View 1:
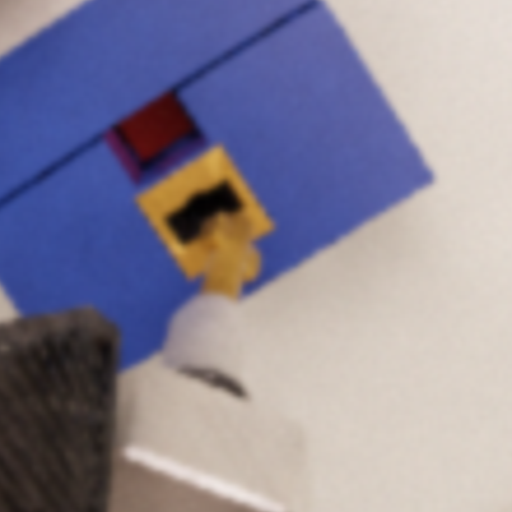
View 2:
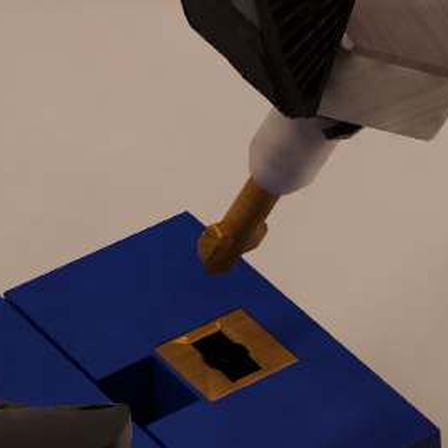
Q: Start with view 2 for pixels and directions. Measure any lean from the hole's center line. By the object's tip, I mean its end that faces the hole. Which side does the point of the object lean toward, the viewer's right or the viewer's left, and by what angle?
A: The viewer's left, 26°
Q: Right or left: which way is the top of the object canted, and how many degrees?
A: Right, 26 degrees
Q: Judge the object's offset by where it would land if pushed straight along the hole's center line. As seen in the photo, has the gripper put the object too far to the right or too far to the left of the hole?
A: It has put it too far to the left.
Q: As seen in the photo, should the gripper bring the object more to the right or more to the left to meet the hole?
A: It should bring it more to the right.
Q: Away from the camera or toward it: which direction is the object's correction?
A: Toward the camera.
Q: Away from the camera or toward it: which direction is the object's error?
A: Away from the camera.
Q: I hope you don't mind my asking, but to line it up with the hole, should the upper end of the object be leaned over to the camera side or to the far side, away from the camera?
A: Far side
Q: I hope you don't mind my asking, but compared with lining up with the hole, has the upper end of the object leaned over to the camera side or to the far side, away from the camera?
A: Camera side
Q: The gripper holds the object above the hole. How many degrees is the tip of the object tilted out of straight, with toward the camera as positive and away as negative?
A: -12°
